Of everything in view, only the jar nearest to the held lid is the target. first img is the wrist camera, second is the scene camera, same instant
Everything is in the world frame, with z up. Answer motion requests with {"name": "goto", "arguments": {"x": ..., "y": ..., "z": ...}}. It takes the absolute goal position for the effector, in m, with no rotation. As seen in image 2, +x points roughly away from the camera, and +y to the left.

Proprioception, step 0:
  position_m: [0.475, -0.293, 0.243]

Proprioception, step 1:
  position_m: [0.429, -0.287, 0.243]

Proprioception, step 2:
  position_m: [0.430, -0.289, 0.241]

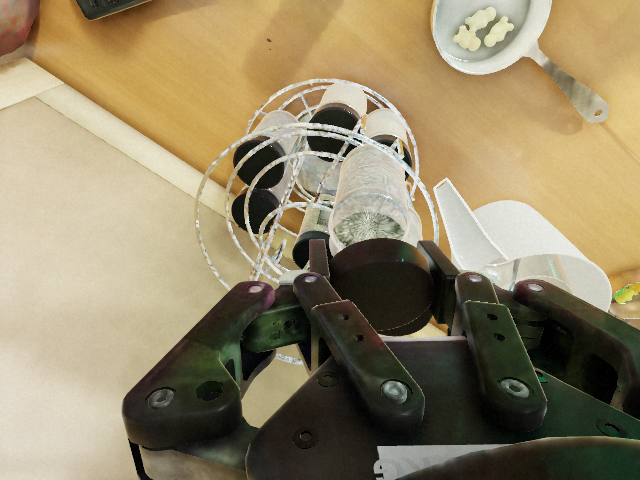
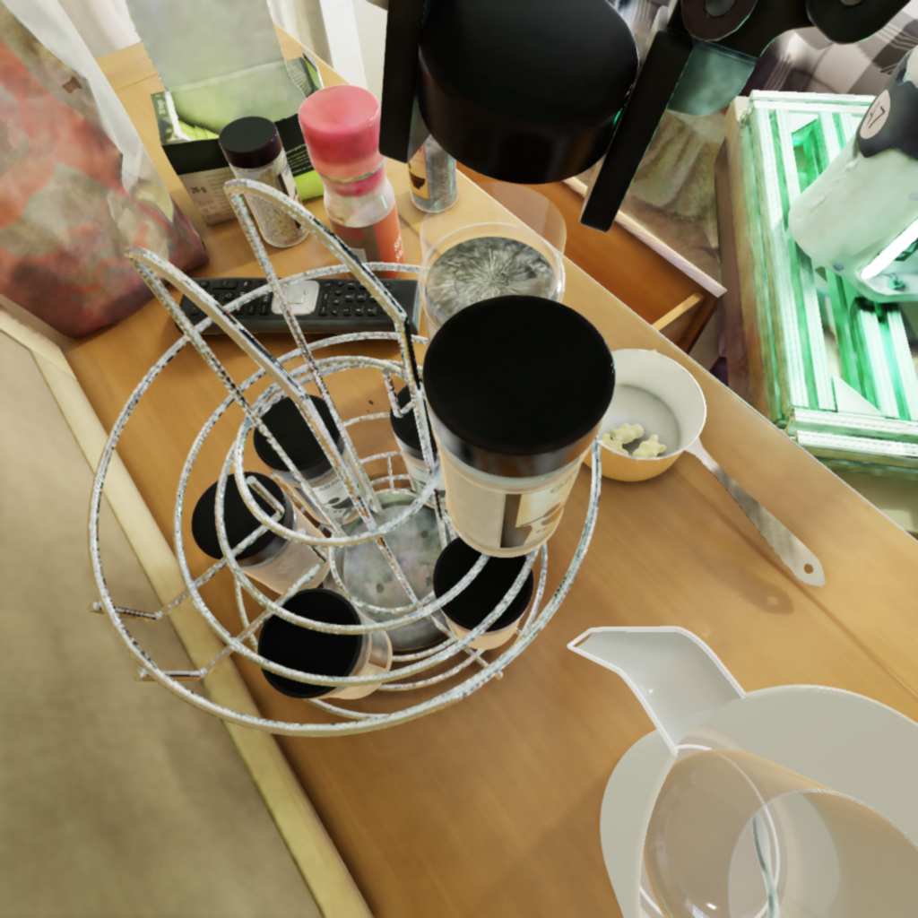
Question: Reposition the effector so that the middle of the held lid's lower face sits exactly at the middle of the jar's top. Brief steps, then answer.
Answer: Now at [0.430, -0.289, 0.241]
Move by [-0.005, 0.005, -0.045]
x: 0.430 - 0.005 = 0.425
y: -0.289 + 0.005 = -0.284
z: 0.241 - 0.045 = 0.196
=> {"name": "goto", "arguments": {"x": 0.425, "y": -0.284, "z": 0.196}}

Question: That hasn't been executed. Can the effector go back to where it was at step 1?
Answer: {"name": "goto", "arguments": {"x": 0.429, "y": -0.287, "z": 0.243}}
